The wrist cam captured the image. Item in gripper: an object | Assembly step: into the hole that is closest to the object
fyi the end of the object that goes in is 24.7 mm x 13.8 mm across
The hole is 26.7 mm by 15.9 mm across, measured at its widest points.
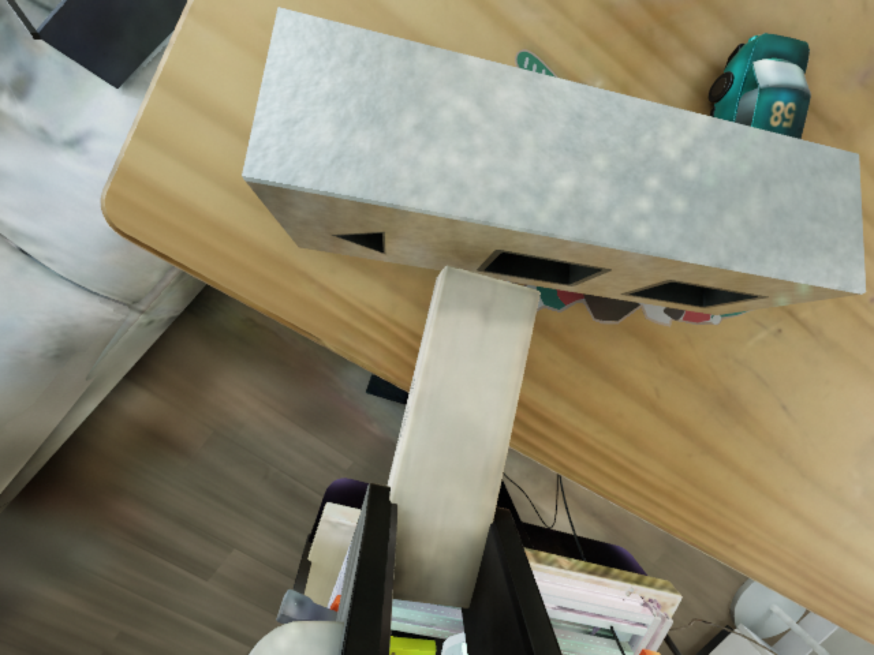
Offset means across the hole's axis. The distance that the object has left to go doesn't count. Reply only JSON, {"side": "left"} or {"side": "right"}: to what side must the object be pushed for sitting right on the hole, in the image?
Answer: {"side": "right"}

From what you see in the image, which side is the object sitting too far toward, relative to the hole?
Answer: The left

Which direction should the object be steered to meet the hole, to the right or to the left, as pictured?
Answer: It should be steered to the right.

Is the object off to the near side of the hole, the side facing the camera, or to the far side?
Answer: near

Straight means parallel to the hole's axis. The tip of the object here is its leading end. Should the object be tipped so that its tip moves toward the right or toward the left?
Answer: Its tip should move toward the left.

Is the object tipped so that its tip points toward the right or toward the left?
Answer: Its tip points toward the right.
